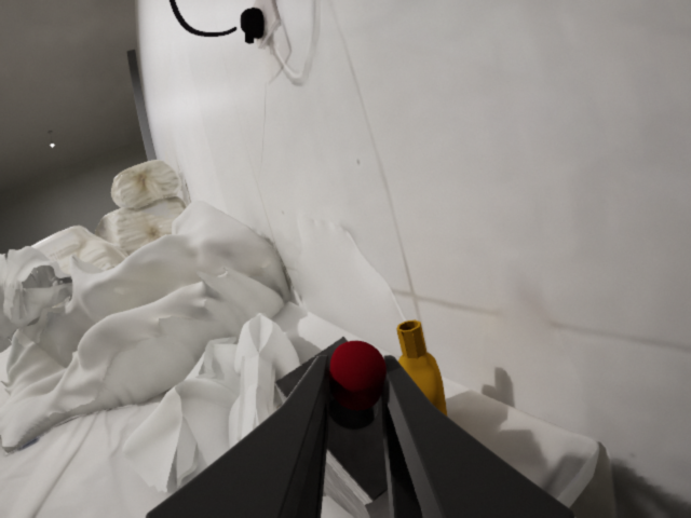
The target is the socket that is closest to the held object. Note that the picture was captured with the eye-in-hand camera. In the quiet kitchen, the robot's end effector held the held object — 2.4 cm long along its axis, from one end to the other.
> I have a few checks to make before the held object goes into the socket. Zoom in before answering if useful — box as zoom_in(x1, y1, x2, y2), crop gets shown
zoom_in(280, 340, 430, 490)
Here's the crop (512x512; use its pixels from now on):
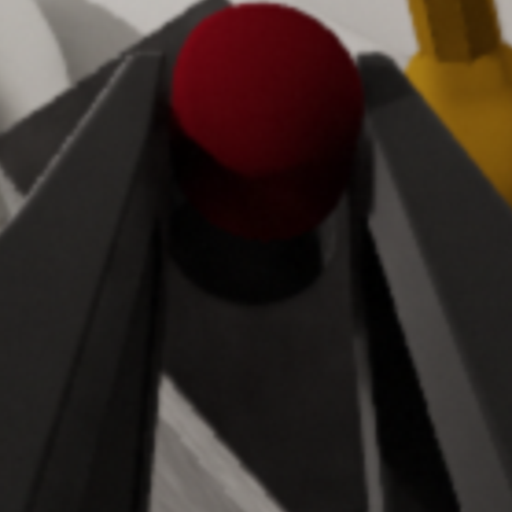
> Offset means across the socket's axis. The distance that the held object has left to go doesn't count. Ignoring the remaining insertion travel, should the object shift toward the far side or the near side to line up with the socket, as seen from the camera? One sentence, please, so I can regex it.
It should shift toward the near side.
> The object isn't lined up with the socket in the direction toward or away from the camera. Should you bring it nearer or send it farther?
Nearer
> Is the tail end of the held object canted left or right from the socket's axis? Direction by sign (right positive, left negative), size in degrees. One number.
4
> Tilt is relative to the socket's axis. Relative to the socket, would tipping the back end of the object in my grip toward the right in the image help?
No
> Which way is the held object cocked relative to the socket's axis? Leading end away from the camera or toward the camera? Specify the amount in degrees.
Away, 8°
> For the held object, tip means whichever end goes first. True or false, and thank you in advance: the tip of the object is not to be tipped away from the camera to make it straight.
True
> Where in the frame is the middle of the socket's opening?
[246, 222]
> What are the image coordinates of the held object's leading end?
[259, 153]
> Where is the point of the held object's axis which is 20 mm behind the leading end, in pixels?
[285, 99]
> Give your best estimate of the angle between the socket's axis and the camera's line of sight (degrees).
18°
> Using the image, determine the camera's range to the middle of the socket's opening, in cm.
13.4 cm
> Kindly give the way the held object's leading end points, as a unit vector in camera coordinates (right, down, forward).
[-0.08, 0.55, 0.83]
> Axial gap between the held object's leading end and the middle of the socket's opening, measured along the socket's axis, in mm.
18.0 mm
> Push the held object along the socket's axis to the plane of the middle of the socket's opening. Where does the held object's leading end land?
[250, 211]
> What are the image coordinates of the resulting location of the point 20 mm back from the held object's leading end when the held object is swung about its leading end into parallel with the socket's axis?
[273, 65]
